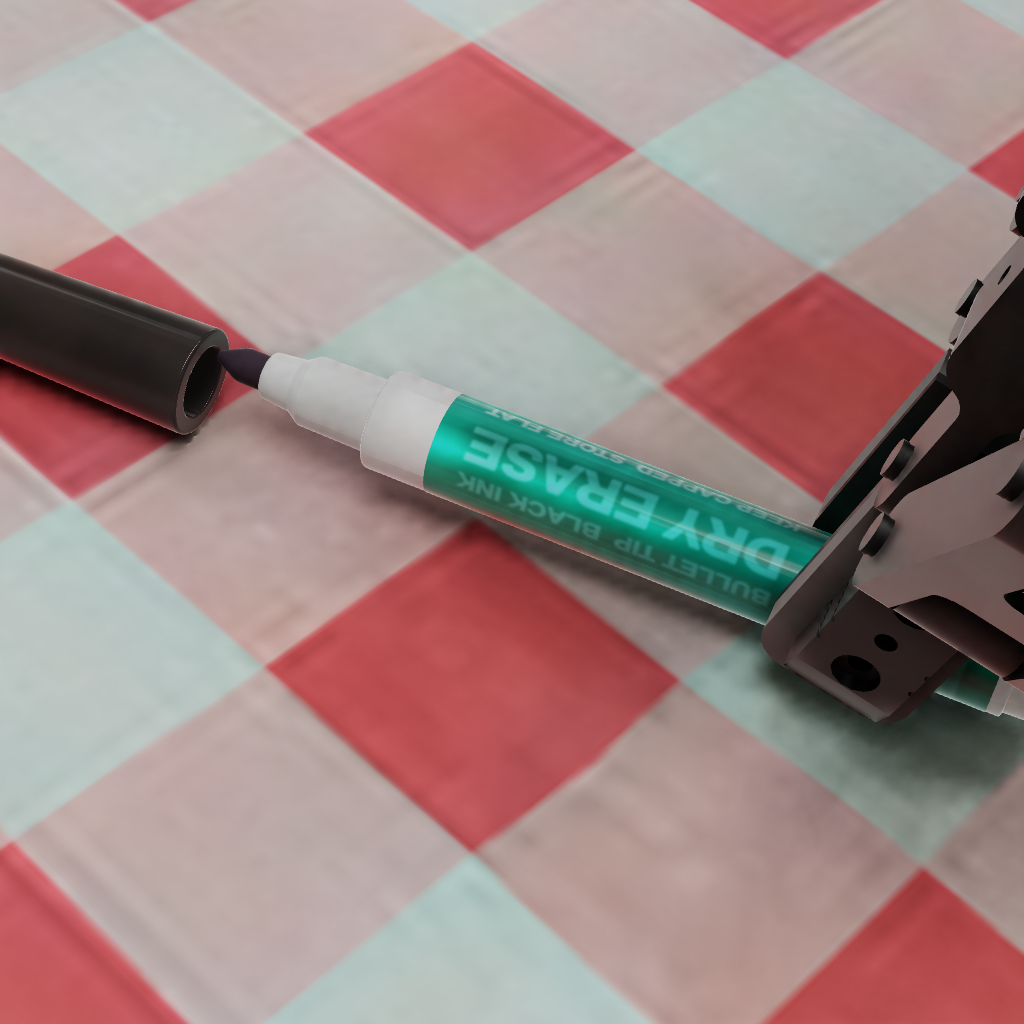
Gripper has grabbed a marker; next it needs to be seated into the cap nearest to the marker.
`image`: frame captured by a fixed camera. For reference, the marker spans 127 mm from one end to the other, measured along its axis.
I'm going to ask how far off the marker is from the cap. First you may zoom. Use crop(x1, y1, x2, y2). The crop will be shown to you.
crop(120, 230, 400, 510)
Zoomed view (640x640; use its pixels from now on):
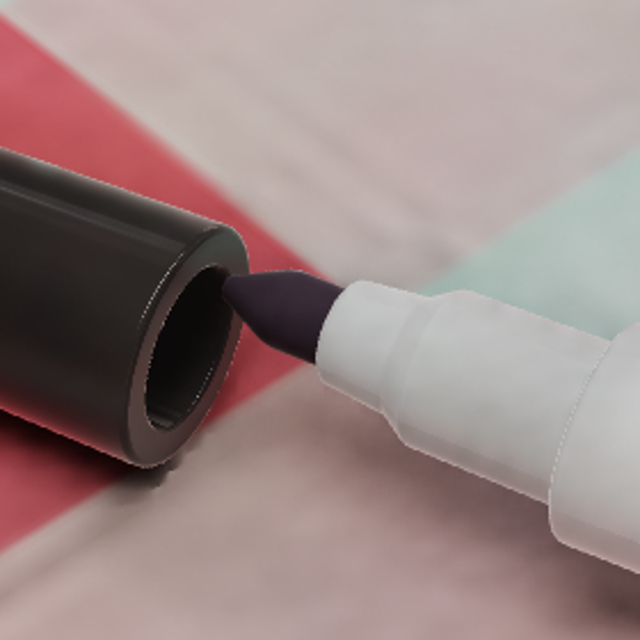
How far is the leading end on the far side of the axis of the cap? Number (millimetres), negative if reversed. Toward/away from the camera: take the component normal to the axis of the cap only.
-2.9
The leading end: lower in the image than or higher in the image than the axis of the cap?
higher
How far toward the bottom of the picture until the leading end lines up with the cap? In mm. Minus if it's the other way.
4.5
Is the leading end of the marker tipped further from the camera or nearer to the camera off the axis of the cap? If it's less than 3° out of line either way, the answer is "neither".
neither
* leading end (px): (225, 285)
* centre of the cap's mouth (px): (189, 348)
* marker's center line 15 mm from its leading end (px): (437, 368)
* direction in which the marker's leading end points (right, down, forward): [-0.91, -0.36, 0.21]
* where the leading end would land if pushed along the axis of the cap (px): (199, 275)
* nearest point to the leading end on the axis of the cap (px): (215, 358)
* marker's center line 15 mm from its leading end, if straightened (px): (436, 366)
